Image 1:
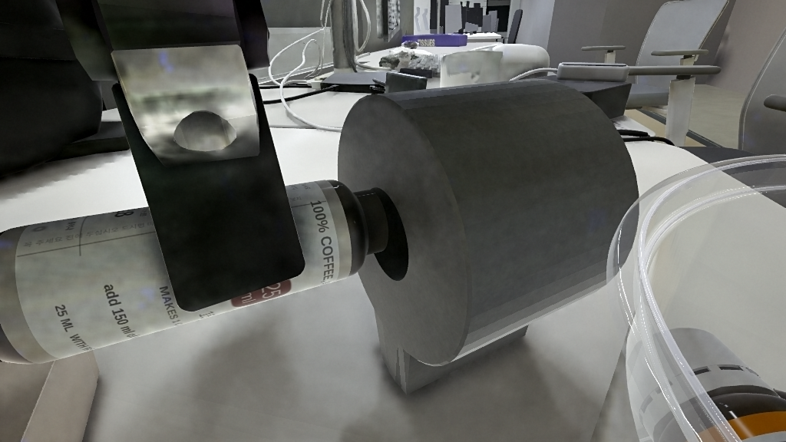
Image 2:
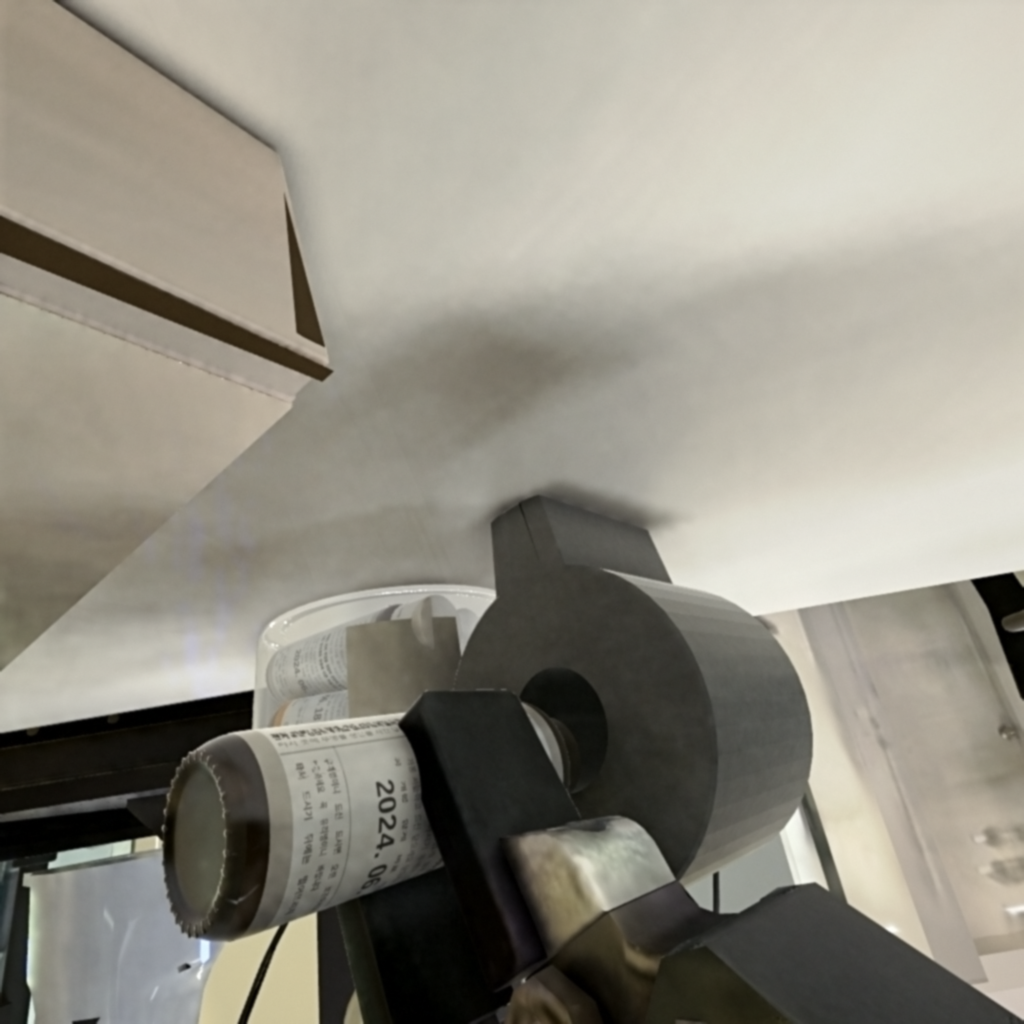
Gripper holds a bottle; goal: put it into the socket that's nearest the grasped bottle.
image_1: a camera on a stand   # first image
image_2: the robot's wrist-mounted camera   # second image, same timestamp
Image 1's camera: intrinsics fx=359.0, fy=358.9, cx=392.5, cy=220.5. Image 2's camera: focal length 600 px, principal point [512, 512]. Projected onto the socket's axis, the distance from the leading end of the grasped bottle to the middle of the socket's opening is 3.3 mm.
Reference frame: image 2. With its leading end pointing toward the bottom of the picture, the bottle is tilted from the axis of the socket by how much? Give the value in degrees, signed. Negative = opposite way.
-2
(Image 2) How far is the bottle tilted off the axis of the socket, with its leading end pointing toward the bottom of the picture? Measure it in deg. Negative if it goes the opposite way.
-2
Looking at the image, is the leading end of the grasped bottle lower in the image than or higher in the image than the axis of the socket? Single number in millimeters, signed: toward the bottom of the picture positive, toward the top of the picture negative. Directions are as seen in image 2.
5.5
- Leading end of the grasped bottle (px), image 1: [373, 220]
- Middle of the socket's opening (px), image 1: [384, 234]
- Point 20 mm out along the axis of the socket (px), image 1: [311, 255]
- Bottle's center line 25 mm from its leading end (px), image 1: [273, 242]
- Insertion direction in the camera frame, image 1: [0.88, -0.23, 0.41]
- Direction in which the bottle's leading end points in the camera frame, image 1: [0.88, -0.20, 0.43]
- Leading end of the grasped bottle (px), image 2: [549, 757]
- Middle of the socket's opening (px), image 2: [558, 728]
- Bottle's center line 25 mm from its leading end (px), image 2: [460, 778]
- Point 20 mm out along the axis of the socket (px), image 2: [492, 735]
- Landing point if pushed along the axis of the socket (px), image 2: [559, 756]
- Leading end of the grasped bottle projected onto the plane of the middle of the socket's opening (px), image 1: [385, 217]
